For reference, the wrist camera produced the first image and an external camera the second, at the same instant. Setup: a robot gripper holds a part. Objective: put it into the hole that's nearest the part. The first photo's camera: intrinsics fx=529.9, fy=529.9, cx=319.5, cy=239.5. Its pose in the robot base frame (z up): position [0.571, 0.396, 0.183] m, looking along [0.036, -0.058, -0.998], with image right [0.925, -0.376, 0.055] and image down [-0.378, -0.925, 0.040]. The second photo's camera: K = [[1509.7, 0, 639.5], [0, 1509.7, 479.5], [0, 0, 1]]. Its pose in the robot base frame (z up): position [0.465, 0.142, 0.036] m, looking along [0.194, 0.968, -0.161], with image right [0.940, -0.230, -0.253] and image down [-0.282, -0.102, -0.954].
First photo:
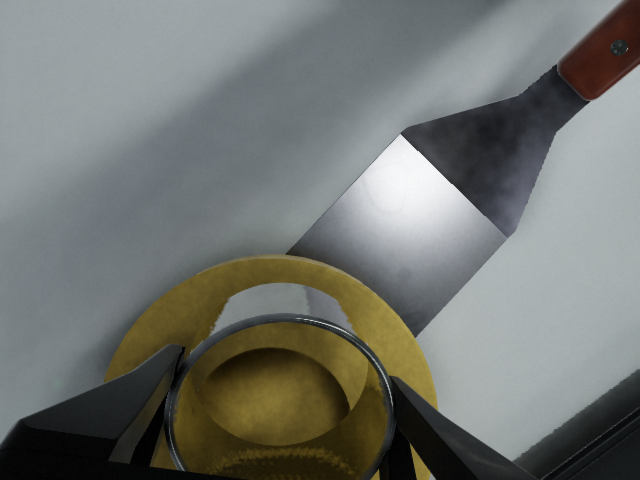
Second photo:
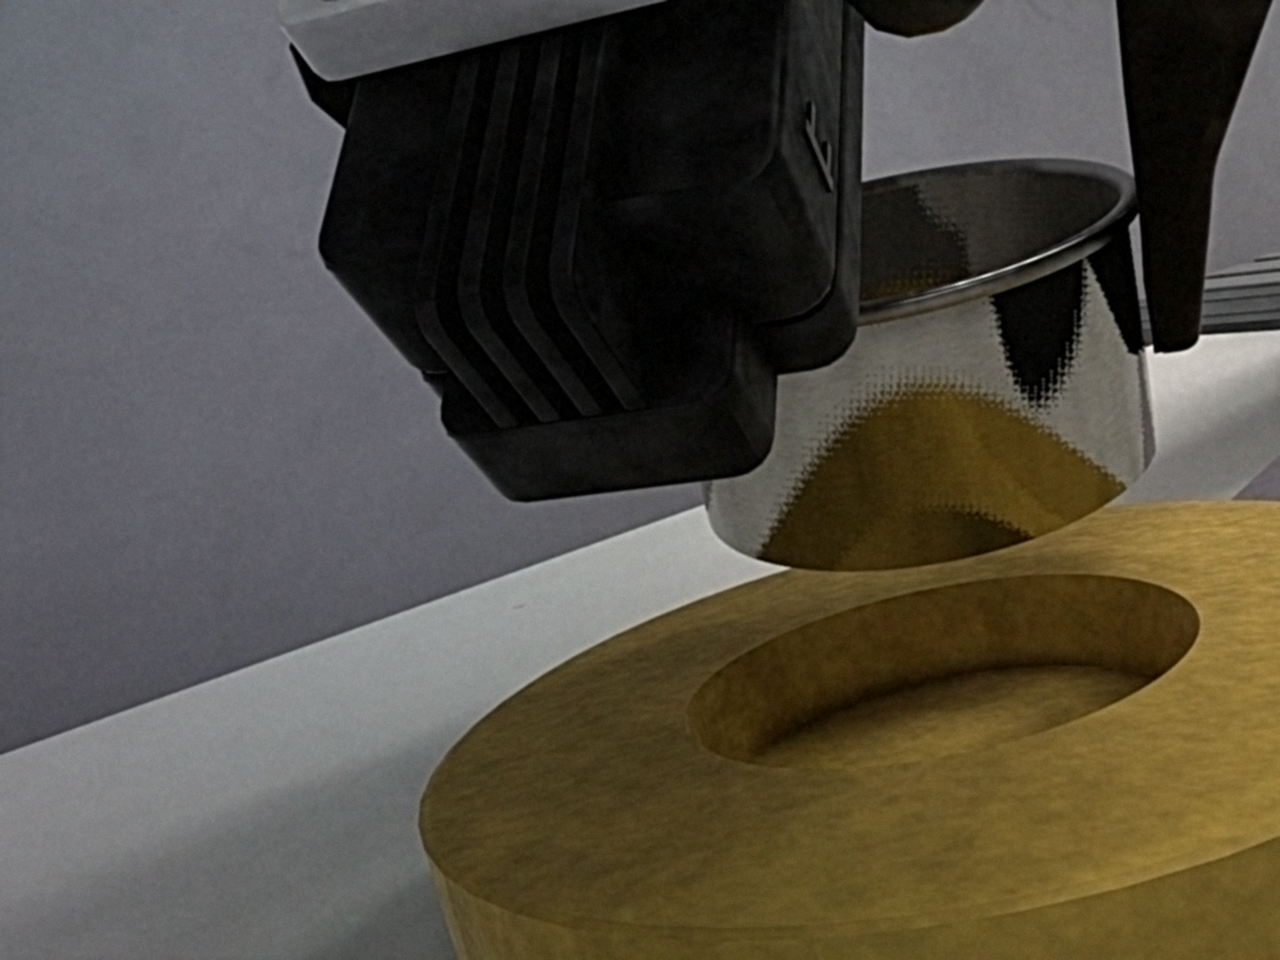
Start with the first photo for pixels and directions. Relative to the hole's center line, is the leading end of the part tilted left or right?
left

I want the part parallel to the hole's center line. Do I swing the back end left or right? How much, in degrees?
left, 3°

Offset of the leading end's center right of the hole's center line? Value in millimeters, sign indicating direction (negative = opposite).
+2

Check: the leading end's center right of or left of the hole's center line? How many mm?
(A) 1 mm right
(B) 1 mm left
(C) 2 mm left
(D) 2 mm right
D

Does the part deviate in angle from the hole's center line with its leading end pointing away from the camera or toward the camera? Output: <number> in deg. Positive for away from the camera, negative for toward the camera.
-11

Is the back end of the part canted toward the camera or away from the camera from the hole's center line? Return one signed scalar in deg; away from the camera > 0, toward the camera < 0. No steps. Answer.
+11

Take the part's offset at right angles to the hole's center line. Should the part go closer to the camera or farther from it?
Farther

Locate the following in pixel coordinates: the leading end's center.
(280, 367)

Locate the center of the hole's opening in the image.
(270, 429)

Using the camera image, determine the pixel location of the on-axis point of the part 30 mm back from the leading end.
(282, 413)

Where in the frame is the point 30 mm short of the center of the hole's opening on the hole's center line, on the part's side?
(267, 463)

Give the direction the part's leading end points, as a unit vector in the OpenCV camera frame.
[-0.09, -0.24, 0.97]

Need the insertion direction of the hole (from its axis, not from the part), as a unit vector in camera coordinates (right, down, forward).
[-0.06, -0.04, 1.00]

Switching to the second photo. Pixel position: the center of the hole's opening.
(932, 659)

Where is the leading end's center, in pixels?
(924, 465)

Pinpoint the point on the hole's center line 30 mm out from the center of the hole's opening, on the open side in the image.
(879, 438)

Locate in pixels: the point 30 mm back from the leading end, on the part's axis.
(885, 271)

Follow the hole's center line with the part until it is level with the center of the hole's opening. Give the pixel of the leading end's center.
(952, 589)

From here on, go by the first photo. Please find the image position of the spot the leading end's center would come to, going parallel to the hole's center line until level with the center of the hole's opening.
(281, 354)
